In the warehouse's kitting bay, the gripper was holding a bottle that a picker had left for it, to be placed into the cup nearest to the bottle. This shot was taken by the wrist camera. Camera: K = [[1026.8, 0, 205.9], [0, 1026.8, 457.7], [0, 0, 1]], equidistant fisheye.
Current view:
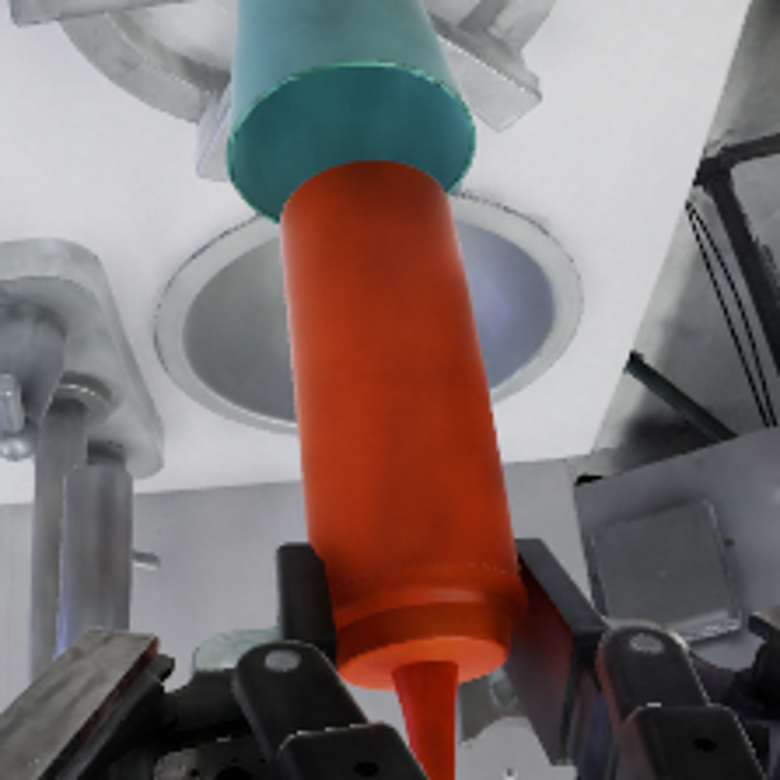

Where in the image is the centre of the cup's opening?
[352, 155]
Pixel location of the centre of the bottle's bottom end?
[365, 218]
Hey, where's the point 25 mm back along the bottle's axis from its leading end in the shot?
[380, 316]
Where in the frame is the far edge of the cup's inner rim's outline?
[363, 230]
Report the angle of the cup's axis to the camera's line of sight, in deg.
47
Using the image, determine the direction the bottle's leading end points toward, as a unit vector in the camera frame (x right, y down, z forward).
[-0.02, -0.87, 0.49]
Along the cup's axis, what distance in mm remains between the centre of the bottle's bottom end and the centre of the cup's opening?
3.8 mm
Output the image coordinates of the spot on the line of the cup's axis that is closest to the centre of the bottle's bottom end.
[354, 170]
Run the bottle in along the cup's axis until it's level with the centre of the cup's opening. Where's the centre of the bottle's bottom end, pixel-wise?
[363, 204]
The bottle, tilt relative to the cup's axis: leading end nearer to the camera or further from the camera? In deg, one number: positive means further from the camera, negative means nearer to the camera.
2
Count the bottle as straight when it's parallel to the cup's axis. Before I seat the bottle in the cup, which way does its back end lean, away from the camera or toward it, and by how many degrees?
Toward the camera, by 2 degrees.
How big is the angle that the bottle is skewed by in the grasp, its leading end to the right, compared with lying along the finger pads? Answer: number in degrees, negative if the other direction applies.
-1
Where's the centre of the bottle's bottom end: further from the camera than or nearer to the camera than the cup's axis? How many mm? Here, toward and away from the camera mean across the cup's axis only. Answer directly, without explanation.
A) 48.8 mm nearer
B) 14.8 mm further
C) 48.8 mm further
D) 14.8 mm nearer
B
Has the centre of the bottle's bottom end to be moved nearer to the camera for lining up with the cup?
Yes
